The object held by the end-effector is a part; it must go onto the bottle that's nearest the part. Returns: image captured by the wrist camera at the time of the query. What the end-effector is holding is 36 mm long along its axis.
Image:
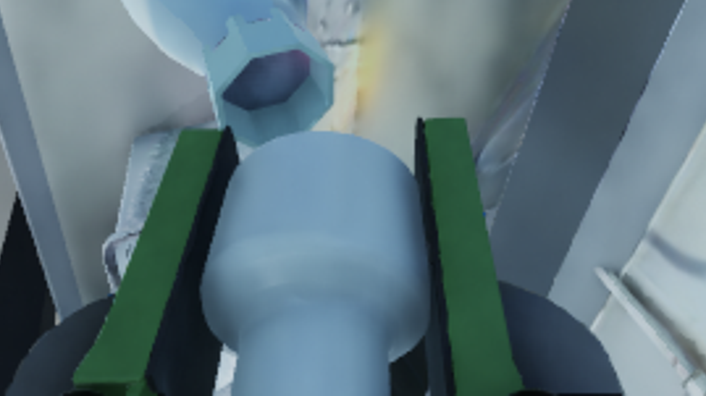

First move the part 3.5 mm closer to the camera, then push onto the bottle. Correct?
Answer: Not yet. Tilt the part's back end 23.3° right and 8.4° farther from the camera, pivoting on its leading end. Then make that move, and guide it straight on.

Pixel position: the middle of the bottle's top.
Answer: (278, 99)

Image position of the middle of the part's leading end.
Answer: (324, 199)

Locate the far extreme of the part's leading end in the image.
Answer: (347, 258)

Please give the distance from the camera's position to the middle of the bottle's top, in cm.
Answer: 10.3 cm

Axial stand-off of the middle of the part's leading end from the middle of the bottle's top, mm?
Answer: 26.7 mm

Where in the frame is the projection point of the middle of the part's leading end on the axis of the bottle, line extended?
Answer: (320, 187)

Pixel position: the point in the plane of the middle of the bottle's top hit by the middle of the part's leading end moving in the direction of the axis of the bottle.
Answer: (282, 110)
